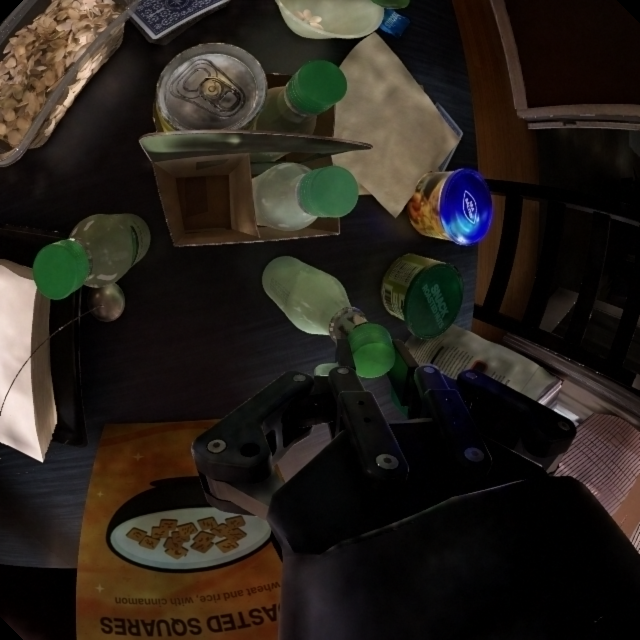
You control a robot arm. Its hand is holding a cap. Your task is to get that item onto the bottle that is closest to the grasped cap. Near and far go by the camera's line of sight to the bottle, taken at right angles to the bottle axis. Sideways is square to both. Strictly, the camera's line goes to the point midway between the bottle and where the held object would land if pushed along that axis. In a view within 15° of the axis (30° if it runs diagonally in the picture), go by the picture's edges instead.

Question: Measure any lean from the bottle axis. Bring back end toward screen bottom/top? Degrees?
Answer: Toward screen top, 22°
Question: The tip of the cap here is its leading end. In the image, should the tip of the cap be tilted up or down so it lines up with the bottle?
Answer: down
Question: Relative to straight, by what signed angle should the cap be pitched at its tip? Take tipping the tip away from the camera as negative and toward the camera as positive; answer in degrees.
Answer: +10°
